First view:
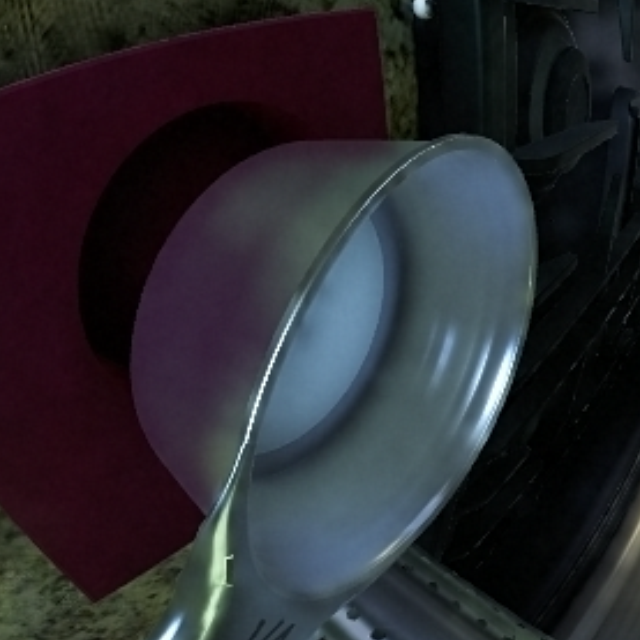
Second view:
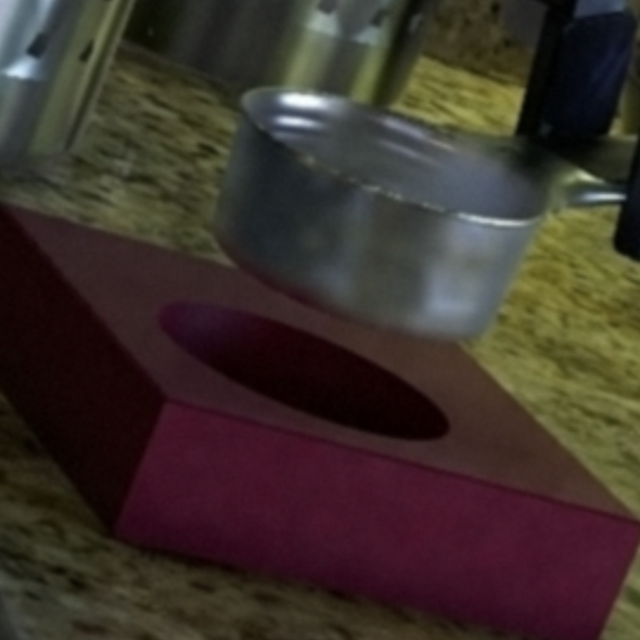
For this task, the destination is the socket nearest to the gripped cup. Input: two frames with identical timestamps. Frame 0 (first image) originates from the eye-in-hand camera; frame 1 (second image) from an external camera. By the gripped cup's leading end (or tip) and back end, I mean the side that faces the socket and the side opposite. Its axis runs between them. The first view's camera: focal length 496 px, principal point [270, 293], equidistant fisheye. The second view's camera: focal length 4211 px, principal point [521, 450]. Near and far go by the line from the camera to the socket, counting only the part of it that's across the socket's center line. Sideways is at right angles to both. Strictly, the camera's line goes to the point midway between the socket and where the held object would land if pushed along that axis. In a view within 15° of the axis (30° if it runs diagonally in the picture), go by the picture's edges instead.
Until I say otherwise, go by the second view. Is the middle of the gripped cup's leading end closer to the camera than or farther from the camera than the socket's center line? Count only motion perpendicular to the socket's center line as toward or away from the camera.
Farther
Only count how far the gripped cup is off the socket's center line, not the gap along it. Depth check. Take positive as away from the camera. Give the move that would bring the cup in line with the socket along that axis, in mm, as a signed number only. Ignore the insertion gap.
-3.6
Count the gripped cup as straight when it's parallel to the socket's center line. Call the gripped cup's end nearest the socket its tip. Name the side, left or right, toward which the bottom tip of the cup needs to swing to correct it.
left
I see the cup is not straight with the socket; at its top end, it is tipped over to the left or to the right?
It is tipped to the left.
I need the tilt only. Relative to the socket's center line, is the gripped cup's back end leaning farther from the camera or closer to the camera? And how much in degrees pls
Closer, 3°
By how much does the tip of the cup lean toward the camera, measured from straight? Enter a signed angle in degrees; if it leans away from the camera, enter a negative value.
-3°
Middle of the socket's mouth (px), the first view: [237, 268]
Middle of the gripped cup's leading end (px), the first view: [291, 325]
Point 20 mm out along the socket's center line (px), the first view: [315, 309]
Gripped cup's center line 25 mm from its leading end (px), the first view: [433, 393]
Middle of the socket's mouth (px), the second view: [303, 370]
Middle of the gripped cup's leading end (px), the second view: [349, 282]
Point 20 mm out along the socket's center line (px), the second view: [344, 270]
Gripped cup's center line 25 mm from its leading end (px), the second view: [395, 156]
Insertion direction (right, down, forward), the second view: [-0.38, 0.89, 0.24]
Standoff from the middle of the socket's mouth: 0.0175 m
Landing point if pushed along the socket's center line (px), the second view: [313, 369]
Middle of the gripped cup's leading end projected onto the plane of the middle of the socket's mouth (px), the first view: [226, 287]
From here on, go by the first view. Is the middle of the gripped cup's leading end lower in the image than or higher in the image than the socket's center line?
Lower
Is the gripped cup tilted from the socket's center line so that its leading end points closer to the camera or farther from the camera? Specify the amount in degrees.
Closer, 1°
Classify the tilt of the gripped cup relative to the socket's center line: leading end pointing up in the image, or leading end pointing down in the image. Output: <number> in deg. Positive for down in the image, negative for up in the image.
4
